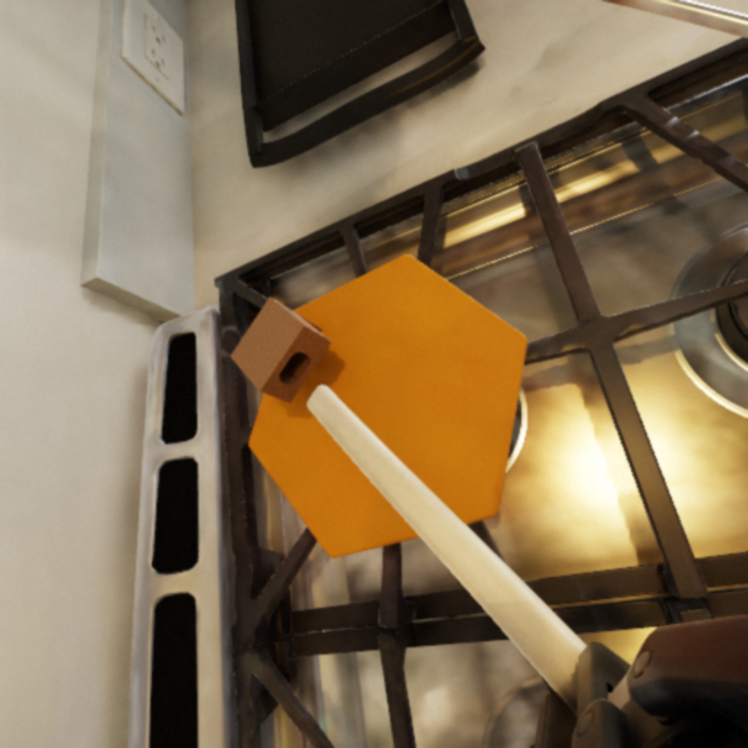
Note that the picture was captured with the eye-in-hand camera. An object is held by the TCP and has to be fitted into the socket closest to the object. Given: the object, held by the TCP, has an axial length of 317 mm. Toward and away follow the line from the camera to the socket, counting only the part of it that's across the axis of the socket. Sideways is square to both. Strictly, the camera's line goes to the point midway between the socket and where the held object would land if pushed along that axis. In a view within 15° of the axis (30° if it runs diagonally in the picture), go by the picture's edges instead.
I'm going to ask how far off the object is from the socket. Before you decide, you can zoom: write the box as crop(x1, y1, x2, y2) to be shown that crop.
crop(230, 300, 380, 450)
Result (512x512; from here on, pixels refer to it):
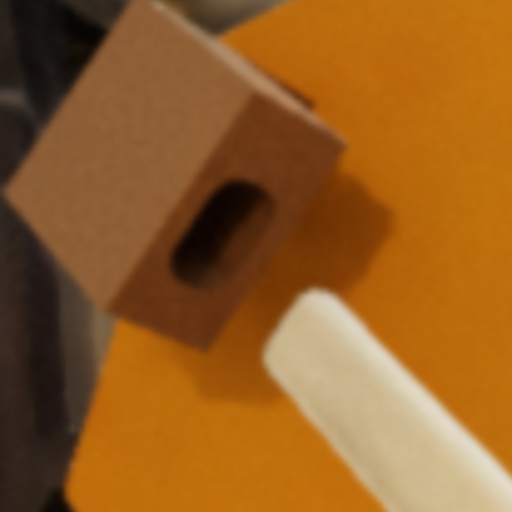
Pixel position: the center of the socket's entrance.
(223, 236)
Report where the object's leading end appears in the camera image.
(293, 324)
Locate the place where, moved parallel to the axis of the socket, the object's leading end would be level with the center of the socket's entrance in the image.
(234, 264)
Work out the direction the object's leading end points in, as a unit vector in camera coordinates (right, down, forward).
[-0.55, -0.46, 0.69]
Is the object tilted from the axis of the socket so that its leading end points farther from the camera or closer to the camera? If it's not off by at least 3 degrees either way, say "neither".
neither
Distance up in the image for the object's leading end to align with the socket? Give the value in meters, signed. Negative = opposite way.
+0.0020
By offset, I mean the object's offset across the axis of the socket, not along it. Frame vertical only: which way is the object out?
Toward the bottom
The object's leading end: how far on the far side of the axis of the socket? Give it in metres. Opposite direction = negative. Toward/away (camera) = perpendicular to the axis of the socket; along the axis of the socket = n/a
+0.0060
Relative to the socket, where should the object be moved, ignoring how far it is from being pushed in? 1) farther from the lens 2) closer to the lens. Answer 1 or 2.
2
